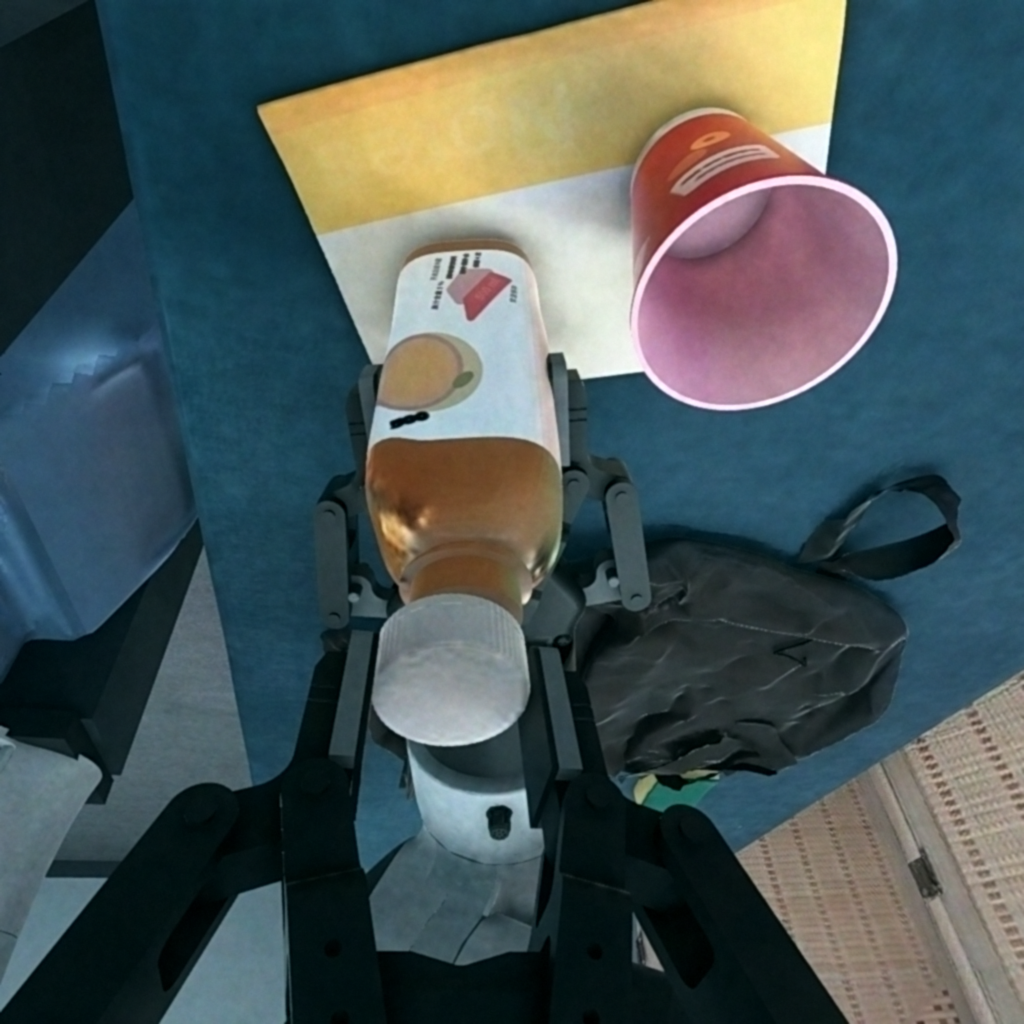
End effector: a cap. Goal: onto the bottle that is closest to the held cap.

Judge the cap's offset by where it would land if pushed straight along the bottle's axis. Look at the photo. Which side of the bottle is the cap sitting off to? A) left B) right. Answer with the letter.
A
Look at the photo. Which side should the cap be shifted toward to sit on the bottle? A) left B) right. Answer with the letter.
B
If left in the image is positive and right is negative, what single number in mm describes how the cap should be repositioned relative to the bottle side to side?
-3.5 mm
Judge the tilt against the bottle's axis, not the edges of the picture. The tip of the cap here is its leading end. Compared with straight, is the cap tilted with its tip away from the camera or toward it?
It's tilted with its tip away from the camera.
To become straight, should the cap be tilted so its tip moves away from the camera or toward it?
It should be tilted so its tip moves toward the camera.
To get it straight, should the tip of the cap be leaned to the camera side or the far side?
Lean it 13° to the camera side.
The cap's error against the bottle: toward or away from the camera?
Toward
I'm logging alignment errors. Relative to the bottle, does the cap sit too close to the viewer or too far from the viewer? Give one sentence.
It sits too close to the viewer.
